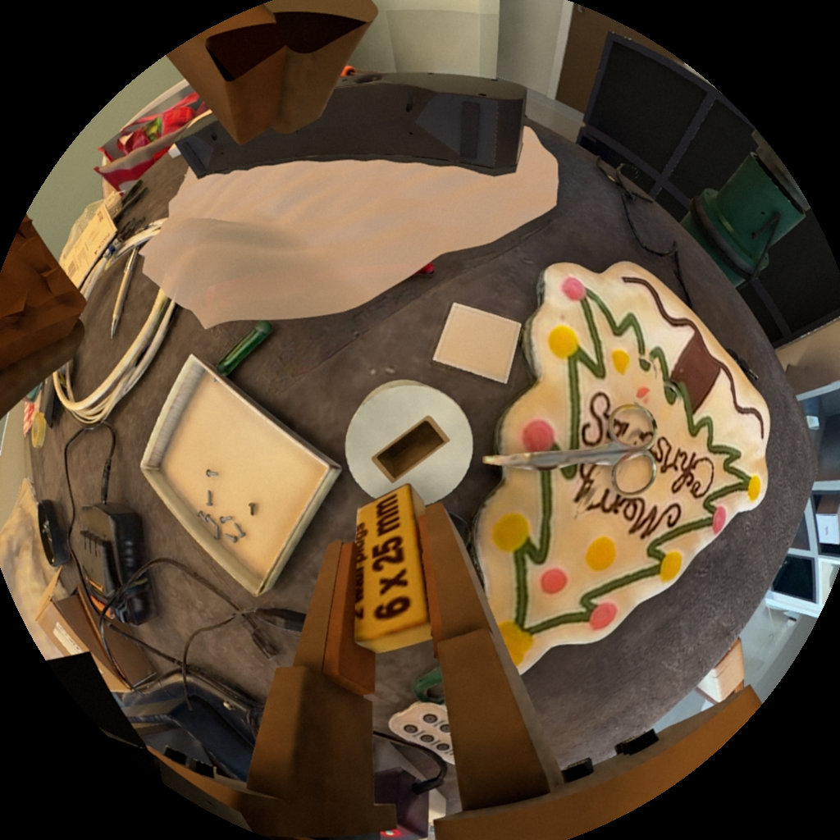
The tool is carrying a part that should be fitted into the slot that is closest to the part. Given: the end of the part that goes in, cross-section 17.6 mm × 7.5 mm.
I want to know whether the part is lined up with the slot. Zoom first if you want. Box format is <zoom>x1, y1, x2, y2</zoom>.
<zoom>200, 290, 580, 670</zoom>
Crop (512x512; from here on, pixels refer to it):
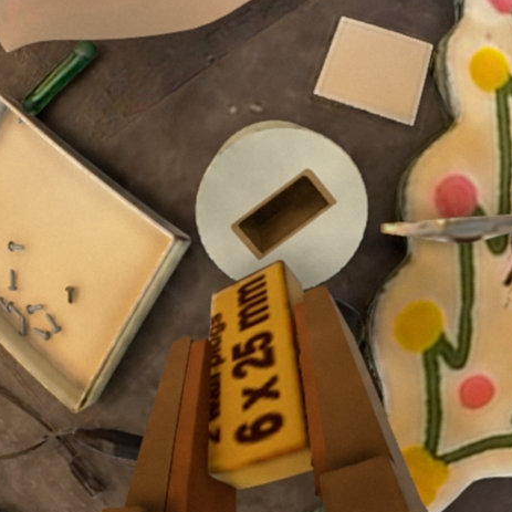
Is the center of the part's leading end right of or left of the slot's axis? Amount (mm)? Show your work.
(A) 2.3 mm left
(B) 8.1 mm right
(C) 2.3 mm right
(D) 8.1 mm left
Leading end at (255, 285), slot at (283, 214)
Gap along the axis ≈ 9.4 mm
Pushed straight in, it lands at (254, 267)
Its miss has a component of 36.1 px left
Scale that way ≈ 4.45 px/mm
Offset = 36.1 / 4.45 = 8.1 mm
Answer: D
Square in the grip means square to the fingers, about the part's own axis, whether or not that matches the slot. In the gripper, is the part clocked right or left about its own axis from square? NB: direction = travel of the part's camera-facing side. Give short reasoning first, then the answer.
Across its leading end, its midline runs from (221, 301) to (292, 266)
Square in the fingers, that would run from (219, 299) to (294, 269)
So it's rolled about 6° left
Answer: left
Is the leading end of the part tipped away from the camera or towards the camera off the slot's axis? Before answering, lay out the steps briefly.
If it were straight, the part would be seen about 25° from end-on
It's seen about 40° from end-on
Its tail end leans 40 - 25 = 15° away from the camera, so its leading end points towards the camera
Answer: towards
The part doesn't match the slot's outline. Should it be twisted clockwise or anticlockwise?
anticlockwise
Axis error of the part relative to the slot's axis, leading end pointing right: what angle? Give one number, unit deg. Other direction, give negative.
+2
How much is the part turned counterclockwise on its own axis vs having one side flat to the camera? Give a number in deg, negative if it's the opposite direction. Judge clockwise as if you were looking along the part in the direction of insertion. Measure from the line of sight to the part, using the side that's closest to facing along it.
+32
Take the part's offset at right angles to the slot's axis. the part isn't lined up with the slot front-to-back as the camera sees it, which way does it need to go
forward, toward the camera
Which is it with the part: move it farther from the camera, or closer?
Move it closer to the camera, 11.6 mm.
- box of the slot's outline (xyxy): [236, 172, 329, 254]
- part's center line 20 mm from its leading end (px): (258, 359)
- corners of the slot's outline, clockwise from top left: (236, 224), (305, 172), (329, 204), (261, 254)
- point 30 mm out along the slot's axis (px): (299, 265)
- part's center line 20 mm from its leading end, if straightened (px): (258, 335)
